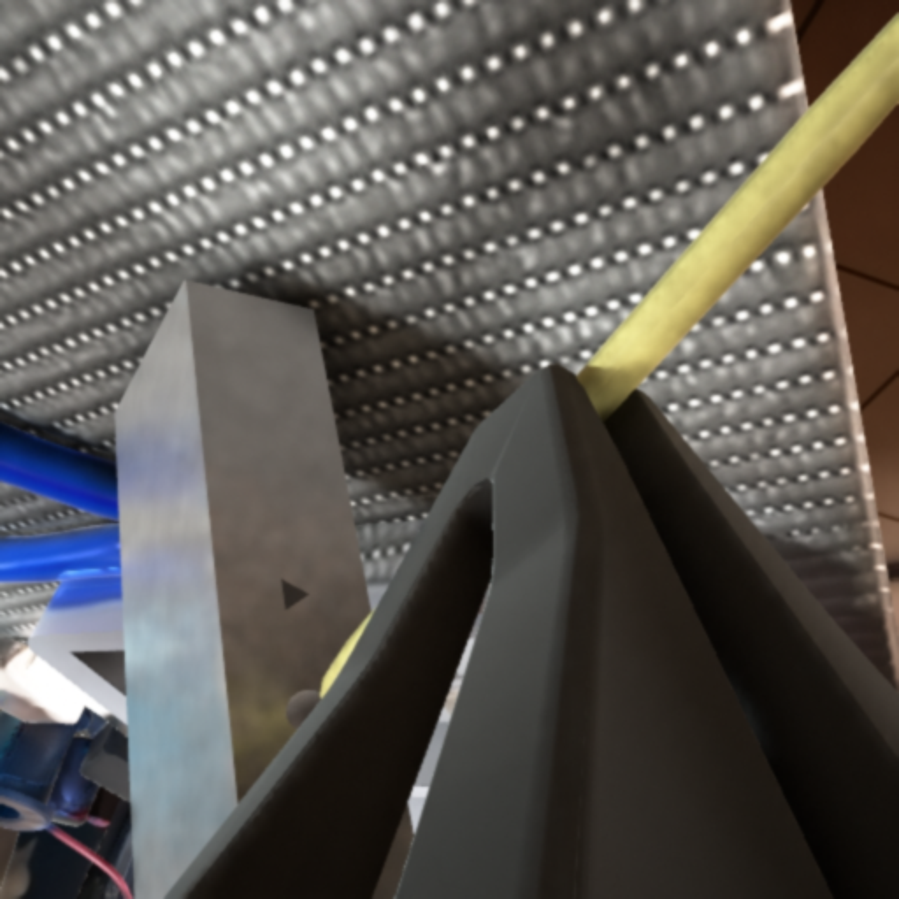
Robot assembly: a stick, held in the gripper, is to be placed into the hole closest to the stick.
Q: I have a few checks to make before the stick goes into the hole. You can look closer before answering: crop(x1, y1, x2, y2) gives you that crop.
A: crop(210, 600, 390, 780)
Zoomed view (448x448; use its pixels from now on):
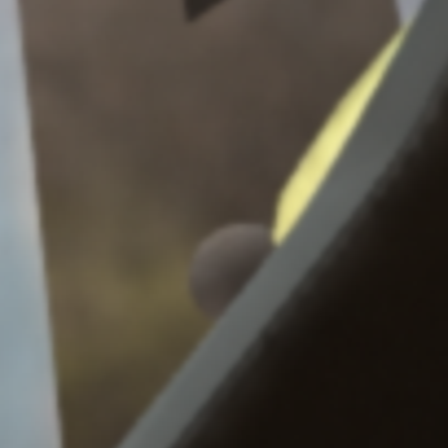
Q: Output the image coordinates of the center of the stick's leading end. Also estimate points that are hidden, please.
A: (284, 238)
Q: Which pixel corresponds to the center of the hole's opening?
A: (245, 275)
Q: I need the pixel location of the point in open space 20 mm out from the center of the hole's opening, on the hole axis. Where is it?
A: (423, 165)
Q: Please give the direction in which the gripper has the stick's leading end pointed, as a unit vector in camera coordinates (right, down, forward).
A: [-0.56, 0.69, 0.46]
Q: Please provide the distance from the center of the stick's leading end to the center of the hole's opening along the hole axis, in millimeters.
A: 4.8 mm
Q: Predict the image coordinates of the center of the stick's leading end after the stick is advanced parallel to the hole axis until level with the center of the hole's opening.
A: (245, 262)
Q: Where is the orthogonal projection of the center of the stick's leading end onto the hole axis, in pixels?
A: (284, 251)
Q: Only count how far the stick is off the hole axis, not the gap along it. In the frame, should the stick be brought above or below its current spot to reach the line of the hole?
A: Below
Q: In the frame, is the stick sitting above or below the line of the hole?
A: Above
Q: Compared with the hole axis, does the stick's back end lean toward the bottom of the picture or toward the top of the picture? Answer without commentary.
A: Up
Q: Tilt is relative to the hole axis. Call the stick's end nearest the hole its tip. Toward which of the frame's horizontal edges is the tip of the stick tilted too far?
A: Toward the bottom edge
